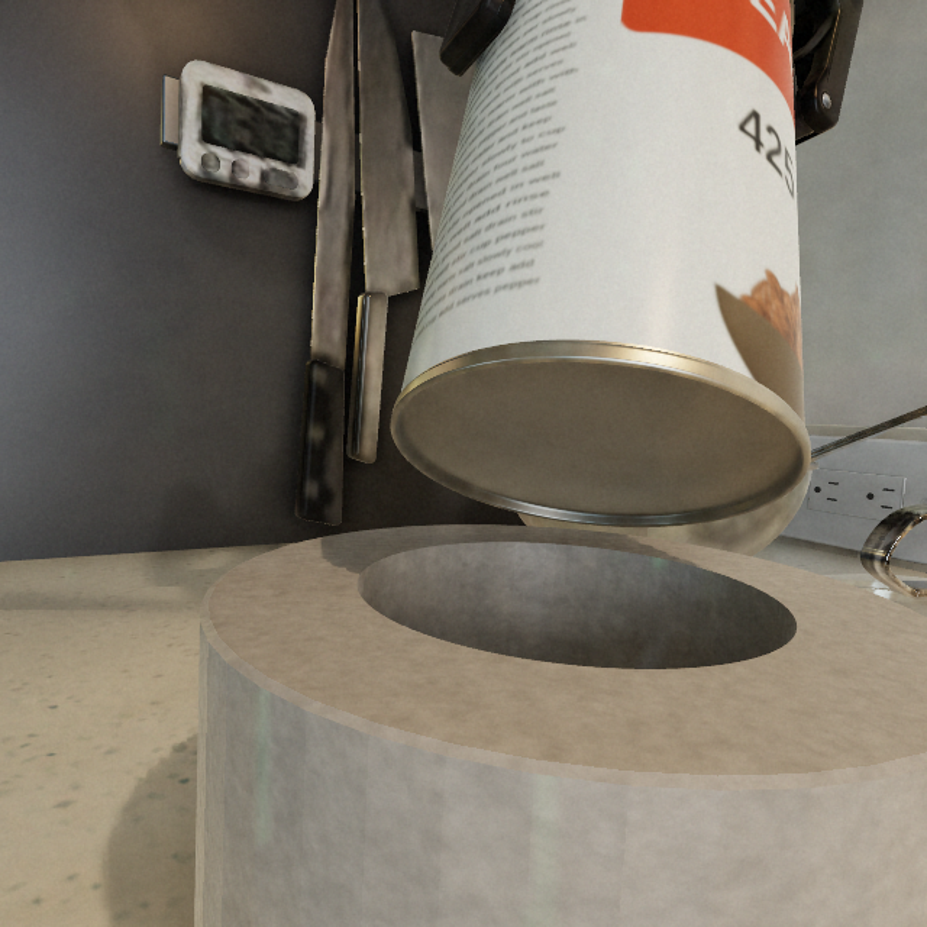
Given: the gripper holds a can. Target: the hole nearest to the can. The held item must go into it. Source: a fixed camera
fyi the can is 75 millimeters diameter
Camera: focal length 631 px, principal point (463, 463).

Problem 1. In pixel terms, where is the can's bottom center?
(584, 465)

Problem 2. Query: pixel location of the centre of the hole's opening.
(565, 585)

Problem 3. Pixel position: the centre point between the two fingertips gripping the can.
(593, 180)

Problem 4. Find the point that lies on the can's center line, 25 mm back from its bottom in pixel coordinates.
(596, 353)

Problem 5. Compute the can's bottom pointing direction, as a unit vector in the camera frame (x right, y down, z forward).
[-0.16, 0.92, -0.36]

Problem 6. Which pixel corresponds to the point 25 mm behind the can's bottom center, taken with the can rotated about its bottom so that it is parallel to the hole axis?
(593, 332)

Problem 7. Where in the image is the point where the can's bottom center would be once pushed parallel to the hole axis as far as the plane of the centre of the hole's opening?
(577, 579)

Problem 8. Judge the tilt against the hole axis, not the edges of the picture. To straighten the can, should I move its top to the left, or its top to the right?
Top to the left

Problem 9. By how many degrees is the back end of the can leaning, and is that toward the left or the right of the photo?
2°, toward the right.

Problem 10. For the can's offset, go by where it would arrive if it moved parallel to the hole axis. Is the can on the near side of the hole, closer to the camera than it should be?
No

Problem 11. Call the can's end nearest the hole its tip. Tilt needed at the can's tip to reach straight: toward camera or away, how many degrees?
Away, 27°
